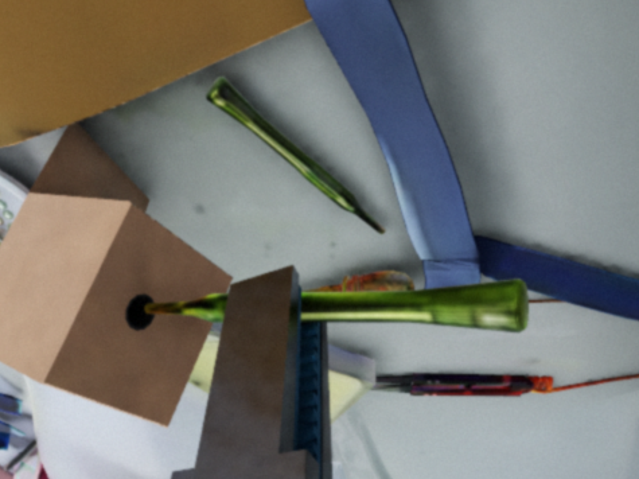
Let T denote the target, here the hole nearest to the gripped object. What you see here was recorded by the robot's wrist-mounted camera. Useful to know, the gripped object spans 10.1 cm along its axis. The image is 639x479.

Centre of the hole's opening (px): (140, 312)
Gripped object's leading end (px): (148, 308)
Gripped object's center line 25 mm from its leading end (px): (214, 307)
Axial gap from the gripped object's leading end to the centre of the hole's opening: 2.7 mm
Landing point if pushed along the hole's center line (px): (142, 306)
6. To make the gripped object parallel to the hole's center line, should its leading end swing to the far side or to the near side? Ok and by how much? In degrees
Far side, 4 deg
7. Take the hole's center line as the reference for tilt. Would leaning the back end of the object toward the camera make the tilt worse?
No
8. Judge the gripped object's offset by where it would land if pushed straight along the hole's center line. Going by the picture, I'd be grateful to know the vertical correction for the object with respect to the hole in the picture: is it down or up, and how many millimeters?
Down, 1.7 mm
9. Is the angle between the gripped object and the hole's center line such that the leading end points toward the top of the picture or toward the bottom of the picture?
Down
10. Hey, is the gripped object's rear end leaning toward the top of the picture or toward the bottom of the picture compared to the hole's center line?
Up
